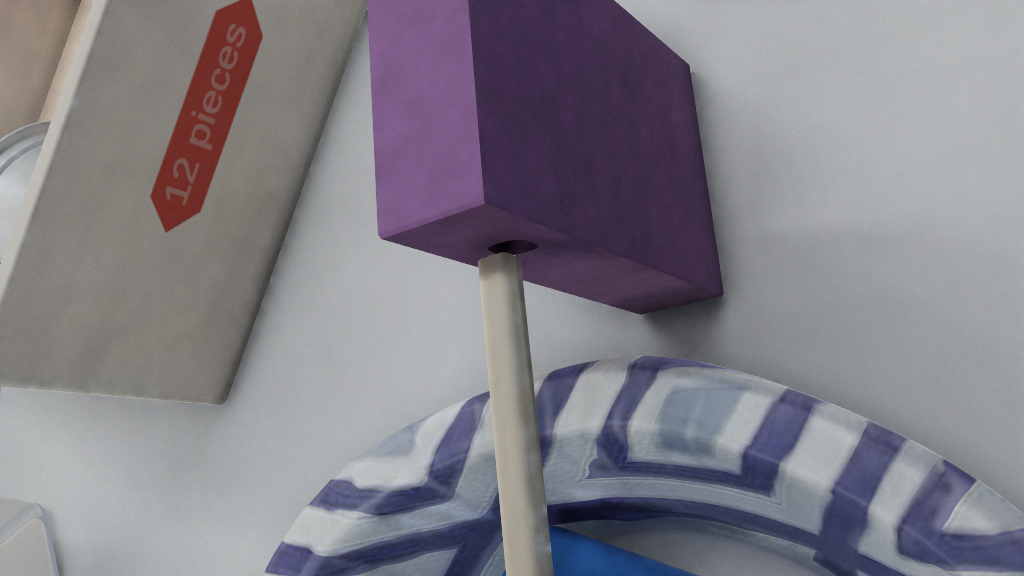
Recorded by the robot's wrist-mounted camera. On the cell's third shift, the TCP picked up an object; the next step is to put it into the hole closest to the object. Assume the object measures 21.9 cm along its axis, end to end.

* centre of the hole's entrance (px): [512, 247]
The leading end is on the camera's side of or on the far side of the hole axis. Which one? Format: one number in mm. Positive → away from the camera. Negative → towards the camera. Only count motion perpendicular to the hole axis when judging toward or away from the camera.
-3.3
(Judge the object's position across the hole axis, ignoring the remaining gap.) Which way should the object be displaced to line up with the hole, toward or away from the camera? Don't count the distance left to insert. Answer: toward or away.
away
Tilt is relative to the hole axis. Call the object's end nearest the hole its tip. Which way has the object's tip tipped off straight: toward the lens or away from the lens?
Away from the lens, by 3°.
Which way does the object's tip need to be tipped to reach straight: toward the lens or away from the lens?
Toward the lens, by 3°.
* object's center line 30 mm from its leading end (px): [521, 491]
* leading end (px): [499, 258]
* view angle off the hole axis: 73°
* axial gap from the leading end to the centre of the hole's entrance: 2.4 mm
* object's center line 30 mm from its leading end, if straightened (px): [518, 492]
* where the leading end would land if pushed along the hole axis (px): [497, 241]
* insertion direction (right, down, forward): [-0.08, -0.96, 0.26]
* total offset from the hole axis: 3.8 mm
